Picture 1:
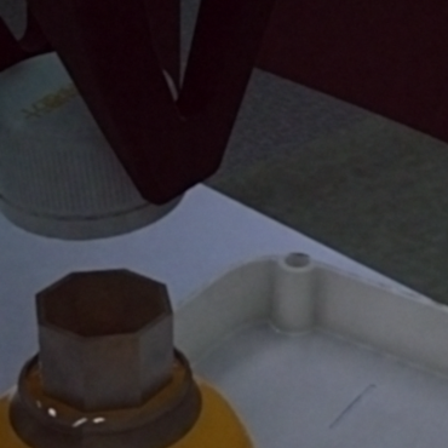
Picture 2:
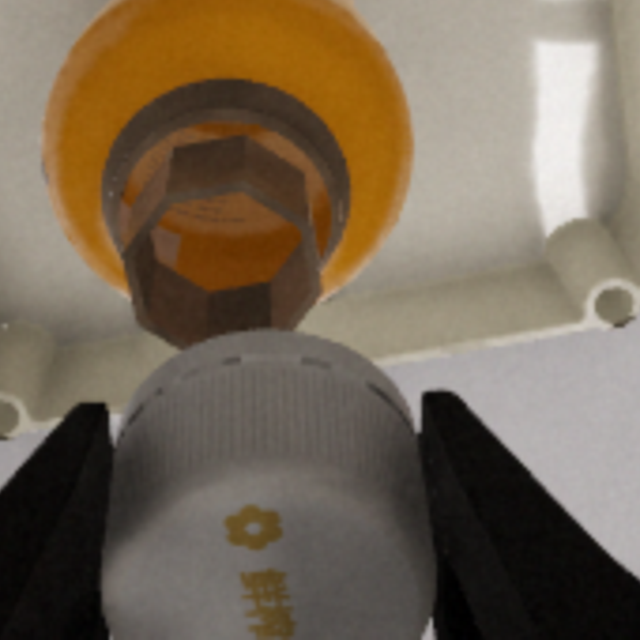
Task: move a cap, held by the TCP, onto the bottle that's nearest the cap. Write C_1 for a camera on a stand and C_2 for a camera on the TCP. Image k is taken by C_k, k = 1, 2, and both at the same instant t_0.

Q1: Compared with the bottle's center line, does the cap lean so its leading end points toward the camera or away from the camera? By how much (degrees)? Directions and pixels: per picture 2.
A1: Toward, 7°
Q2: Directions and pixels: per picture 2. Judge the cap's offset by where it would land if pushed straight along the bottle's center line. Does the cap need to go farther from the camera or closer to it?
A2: Closer to the camera, by 5.2 mm.
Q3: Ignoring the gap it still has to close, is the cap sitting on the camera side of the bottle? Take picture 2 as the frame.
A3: No
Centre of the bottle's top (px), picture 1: (104, 303)
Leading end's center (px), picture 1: (94, 188)
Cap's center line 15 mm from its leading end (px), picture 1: (82, 110)
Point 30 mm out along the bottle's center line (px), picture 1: (99, 159)
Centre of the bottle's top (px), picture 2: (222, 274)
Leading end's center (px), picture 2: (266, 450)
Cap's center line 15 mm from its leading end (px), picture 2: (269, 570)
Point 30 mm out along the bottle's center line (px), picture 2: (215, 417)
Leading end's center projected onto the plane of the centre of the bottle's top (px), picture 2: (263, 311)
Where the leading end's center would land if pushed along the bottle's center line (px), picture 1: (99, 325)
